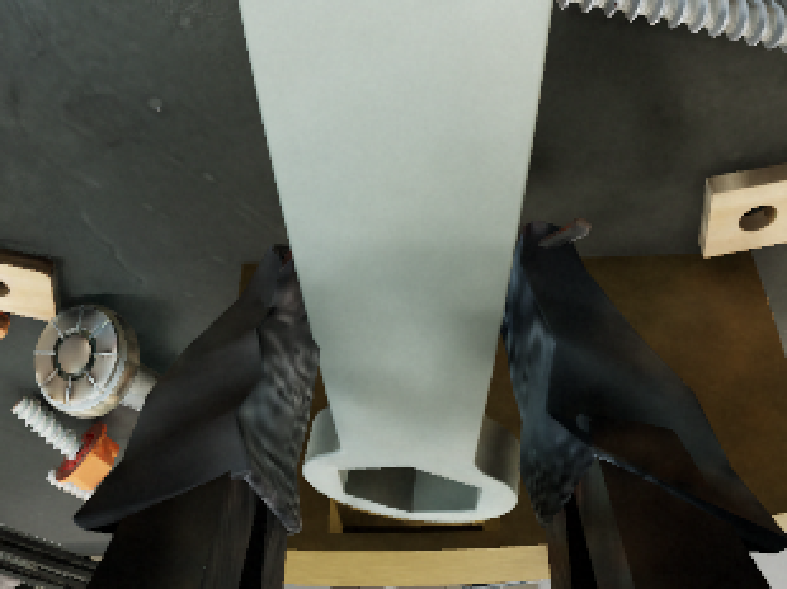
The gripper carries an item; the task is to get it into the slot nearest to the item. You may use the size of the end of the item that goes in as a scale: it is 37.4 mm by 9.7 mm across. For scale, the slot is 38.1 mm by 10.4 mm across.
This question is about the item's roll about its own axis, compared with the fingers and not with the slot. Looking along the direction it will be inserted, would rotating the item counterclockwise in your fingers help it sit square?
Yes
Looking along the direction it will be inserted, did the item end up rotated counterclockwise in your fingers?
No
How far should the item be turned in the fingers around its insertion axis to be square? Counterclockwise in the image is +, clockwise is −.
8°
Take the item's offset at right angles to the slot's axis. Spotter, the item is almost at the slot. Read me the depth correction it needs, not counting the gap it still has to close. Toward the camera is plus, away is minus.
-2.4 mm
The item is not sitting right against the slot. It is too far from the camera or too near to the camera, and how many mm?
Too near to the camera, by 2.4 mm.
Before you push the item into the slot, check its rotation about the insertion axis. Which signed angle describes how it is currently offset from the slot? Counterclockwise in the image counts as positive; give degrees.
-10°
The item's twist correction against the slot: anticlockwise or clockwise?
The twist correction is anticlockwise.
